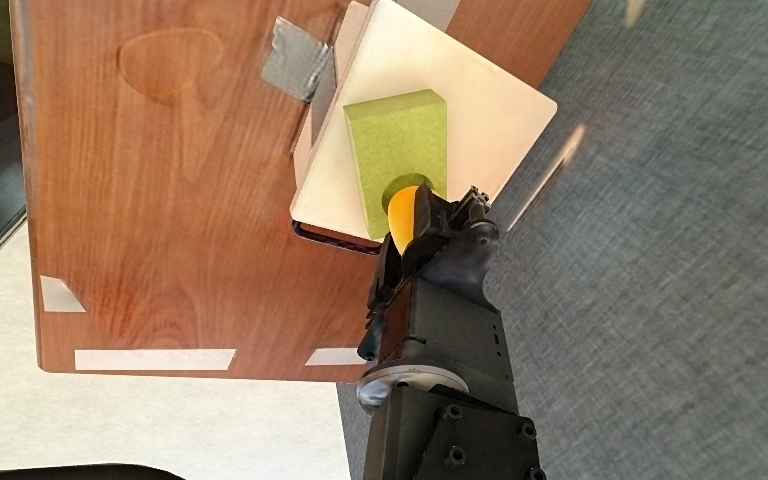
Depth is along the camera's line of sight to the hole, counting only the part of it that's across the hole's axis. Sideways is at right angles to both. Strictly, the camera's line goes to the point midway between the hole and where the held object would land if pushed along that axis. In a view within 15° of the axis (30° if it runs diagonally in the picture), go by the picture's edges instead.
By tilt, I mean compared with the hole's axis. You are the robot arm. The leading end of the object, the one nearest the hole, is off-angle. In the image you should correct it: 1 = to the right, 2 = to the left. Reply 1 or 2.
2
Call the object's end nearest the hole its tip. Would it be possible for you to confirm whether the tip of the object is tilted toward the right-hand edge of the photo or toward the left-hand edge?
It is tilted toward the right-hand edge.
